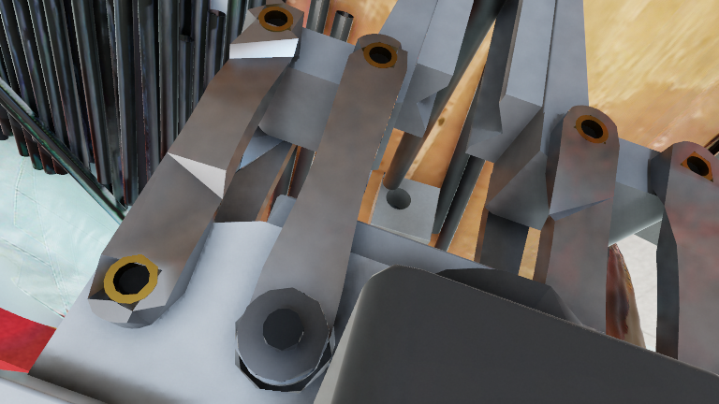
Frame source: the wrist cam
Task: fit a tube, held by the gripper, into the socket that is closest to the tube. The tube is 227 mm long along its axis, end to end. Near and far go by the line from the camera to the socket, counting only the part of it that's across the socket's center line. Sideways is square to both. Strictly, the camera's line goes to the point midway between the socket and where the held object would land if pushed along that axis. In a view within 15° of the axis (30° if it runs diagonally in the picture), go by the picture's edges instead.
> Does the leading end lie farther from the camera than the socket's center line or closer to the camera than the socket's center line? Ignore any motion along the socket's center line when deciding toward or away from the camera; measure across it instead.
Farther
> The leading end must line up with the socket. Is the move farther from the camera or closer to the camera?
Closer
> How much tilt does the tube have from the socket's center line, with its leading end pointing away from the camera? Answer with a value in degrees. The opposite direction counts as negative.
7
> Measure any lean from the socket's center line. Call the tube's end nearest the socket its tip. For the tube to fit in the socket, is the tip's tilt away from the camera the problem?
Yes
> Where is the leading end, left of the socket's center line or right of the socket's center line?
Left
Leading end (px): [391, 182]
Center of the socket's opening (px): [398, 198]
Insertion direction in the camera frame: [-0.12, 0.41, 0.90]
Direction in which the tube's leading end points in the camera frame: [-0.10, 0.30, 0.95]
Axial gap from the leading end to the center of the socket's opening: 10.9 mm
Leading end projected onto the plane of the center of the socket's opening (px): [388, 189]
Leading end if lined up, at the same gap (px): [402, 191]
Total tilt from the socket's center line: 7°
